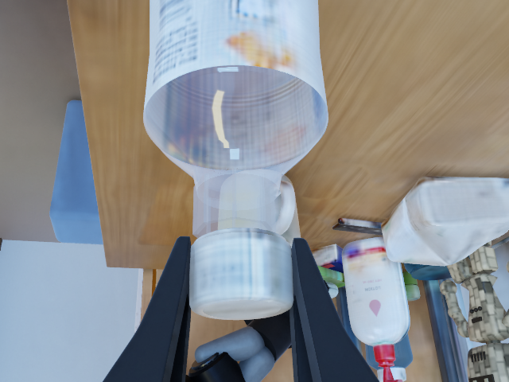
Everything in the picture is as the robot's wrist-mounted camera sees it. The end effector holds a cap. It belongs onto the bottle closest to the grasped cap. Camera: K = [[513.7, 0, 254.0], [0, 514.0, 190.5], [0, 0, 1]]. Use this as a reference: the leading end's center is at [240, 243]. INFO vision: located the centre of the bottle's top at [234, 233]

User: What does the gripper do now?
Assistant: Move the cap 1.6 mm left and 1.8 mm closer to the camera. Then guide it straight on.
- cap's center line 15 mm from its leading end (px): [241, 294]
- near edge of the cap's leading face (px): [240, 226]
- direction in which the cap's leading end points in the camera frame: [-0.03, -0.90, 0.44]
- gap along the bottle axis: 2.4 mm
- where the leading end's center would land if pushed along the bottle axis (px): [240, 236]
